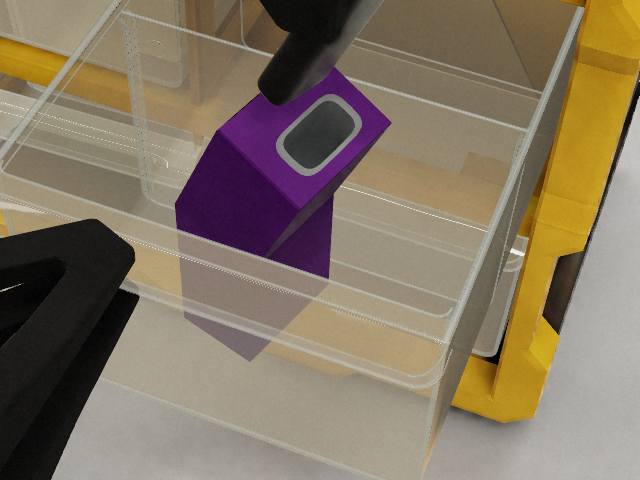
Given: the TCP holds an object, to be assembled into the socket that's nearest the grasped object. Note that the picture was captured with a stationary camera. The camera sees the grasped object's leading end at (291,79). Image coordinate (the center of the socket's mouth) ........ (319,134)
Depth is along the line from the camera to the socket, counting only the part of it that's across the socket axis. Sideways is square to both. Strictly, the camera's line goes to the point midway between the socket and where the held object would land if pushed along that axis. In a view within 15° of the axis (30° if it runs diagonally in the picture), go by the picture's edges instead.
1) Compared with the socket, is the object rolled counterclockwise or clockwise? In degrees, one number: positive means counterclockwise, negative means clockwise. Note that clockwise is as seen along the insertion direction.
-7
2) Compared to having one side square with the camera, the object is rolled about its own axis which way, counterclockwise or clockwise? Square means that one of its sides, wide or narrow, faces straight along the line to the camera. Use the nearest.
clockwise
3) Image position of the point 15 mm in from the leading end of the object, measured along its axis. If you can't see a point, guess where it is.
(314,47)
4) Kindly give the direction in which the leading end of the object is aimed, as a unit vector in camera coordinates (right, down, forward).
[-0.35, 0.36, 0.87]
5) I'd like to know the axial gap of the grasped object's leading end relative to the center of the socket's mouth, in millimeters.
14 mm
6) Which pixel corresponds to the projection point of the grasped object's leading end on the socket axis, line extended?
(340,106)
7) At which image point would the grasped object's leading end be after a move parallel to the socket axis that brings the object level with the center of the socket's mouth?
(272,108)
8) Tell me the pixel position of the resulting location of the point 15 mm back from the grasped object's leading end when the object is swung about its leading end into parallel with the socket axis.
(312,46)
